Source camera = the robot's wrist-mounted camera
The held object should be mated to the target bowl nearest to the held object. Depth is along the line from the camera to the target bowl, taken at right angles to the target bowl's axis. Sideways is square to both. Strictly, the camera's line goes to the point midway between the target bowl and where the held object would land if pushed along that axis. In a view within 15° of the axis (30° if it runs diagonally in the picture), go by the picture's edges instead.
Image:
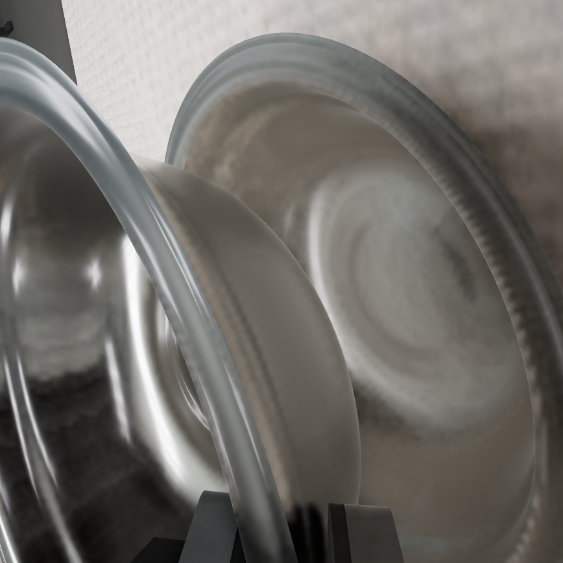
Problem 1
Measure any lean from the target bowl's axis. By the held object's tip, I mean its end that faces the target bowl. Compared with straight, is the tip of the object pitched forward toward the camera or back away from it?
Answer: The tip is pitched back away from the camera.

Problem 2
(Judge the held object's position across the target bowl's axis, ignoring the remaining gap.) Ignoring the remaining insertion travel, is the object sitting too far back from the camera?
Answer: Yes.

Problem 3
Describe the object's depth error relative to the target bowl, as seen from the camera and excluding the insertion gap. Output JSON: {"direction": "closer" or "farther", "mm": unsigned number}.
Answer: {"direction": "farther", "mm": 6}

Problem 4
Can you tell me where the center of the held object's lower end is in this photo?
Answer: (222, 361)

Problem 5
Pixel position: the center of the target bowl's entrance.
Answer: (279, 334)

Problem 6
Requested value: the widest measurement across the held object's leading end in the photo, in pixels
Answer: 320 px

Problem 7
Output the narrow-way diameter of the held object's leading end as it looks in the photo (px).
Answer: 181 px

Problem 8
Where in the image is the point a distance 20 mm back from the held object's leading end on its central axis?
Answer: (149, 392)

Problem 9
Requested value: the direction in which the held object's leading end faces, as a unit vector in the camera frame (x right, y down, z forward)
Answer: [0.75, -0.15, 0.64]

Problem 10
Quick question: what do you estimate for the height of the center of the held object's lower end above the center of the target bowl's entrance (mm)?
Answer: 14 mm

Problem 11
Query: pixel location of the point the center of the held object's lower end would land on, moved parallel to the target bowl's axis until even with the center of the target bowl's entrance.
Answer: (269, 342)
